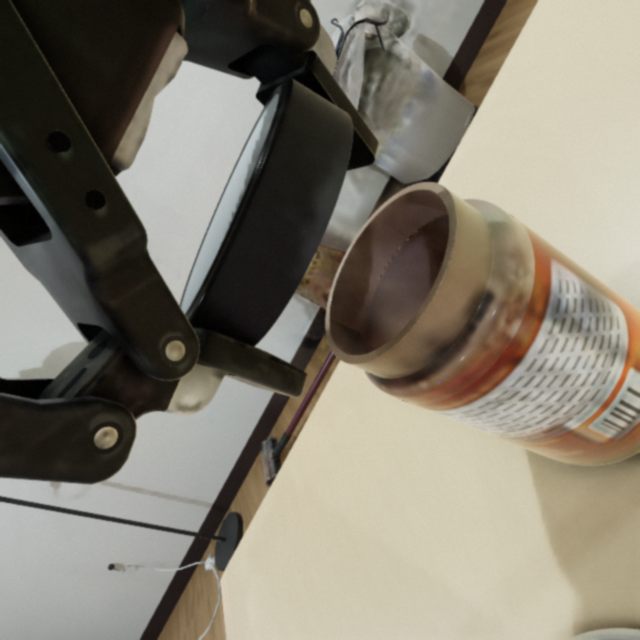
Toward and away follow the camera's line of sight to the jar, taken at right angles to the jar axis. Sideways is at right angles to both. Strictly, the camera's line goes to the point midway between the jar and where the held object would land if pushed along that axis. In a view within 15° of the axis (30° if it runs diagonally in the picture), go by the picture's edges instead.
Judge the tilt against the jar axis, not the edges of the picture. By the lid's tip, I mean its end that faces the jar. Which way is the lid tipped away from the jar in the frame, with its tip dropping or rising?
rising
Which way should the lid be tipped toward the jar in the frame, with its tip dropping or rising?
dropping
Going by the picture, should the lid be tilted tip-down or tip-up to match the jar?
tip-down
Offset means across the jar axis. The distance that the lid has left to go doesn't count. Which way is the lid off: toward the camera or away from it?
Toward the camera, 5.0 mm.
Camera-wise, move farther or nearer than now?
Farther
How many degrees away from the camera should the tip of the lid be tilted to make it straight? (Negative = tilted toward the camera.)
3°
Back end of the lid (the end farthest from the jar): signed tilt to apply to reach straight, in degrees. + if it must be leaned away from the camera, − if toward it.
-3°
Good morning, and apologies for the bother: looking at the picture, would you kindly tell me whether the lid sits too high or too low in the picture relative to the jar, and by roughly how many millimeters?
Too low, by 4.6 mm
